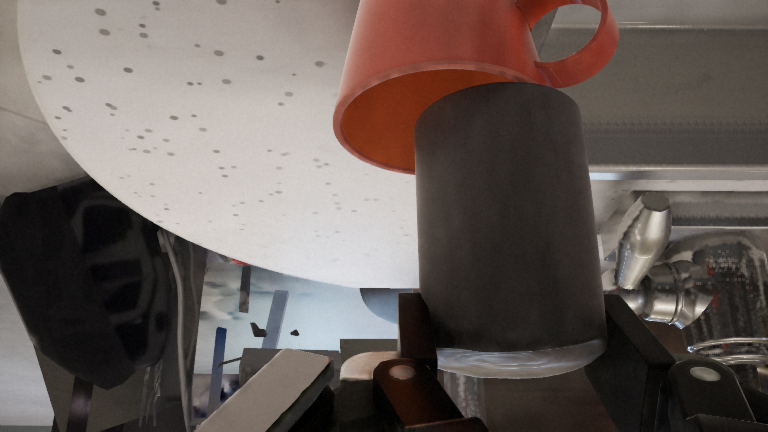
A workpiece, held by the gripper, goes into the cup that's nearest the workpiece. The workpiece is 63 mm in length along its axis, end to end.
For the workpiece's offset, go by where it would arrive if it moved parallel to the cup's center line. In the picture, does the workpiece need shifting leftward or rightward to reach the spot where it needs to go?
It needs shifting leftward.

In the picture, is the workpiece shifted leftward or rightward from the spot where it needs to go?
It's shifted rightward.

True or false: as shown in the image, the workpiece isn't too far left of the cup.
True
